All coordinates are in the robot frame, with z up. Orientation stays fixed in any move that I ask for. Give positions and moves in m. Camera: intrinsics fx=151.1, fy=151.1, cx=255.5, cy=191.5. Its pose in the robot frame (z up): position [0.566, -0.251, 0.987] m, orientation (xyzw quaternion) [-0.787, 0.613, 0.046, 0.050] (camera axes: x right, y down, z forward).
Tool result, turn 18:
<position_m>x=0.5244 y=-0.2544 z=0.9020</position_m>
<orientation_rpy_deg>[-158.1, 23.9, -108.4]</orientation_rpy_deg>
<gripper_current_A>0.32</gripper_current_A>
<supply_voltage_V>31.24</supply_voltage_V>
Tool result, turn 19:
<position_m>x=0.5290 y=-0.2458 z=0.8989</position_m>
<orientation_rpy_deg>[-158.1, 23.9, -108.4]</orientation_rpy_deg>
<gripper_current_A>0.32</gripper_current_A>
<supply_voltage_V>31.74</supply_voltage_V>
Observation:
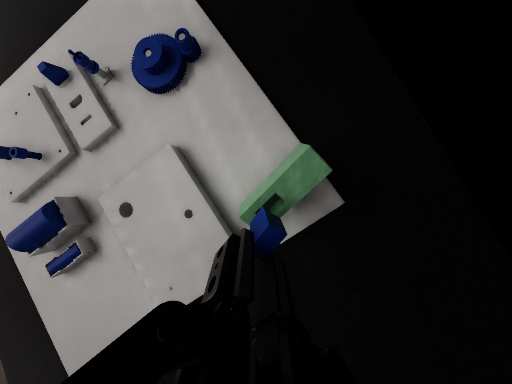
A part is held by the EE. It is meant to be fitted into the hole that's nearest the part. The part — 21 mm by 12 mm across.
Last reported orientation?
[-158.1, 23.9, -108.4]
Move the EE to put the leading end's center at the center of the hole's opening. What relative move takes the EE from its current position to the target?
x=0.0069 y=-0.0052 z=-0.0094
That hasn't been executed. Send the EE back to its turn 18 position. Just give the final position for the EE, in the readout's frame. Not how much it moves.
x=0.5244 y=-0.2544 z=0.9020
